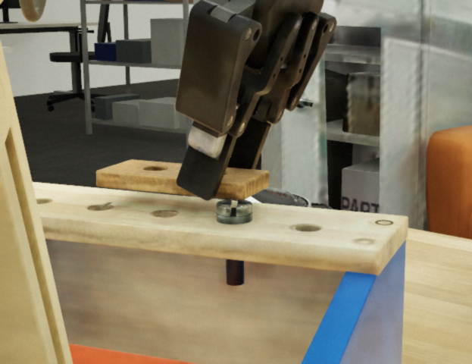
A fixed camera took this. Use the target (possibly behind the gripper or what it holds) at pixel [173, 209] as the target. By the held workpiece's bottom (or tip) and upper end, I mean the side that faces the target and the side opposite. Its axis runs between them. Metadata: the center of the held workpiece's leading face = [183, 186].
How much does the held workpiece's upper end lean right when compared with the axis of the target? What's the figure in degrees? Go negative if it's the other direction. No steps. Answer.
1.1
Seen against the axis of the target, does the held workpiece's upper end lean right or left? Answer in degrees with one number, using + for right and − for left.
1.1
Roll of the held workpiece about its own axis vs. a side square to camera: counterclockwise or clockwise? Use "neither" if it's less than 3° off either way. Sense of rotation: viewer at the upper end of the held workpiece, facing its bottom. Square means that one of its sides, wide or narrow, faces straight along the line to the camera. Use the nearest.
Clockwise
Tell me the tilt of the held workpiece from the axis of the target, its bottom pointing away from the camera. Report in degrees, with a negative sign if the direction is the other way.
-1.0
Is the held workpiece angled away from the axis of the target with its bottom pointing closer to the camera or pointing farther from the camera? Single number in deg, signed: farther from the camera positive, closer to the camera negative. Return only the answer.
-1.0
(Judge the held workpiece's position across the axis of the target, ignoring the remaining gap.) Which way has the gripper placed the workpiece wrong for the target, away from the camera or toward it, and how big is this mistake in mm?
Away from the camera, 10 mm.
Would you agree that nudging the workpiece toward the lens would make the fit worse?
No
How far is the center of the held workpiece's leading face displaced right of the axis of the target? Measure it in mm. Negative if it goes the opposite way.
6
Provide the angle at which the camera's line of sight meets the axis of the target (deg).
75.6°
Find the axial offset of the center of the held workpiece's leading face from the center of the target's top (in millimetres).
11 mm
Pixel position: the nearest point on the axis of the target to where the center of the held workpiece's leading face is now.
[172, 191]
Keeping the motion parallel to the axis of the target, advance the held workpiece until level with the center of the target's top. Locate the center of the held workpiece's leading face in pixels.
[184, 205]
